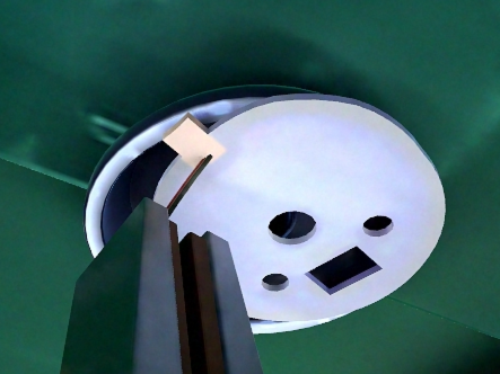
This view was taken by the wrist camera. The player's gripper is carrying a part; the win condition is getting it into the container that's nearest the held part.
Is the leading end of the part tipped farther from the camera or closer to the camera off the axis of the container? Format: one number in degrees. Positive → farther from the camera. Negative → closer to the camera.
1
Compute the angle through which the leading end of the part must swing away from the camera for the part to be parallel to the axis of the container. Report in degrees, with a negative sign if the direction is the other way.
-1
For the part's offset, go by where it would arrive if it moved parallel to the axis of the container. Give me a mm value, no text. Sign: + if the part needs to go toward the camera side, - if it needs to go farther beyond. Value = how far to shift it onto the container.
-8
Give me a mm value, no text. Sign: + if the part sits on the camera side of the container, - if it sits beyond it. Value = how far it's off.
8
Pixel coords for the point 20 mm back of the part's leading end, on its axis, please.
(288, 300)
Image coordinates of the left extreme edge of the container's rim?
(104, 242)
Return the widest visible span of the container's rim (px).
304
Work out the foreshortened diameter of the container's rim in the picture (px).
207
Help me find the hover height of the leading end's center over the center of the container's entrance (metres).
0.004
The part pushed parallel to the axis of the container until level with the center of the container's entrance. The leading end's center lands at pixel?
(282, 203)
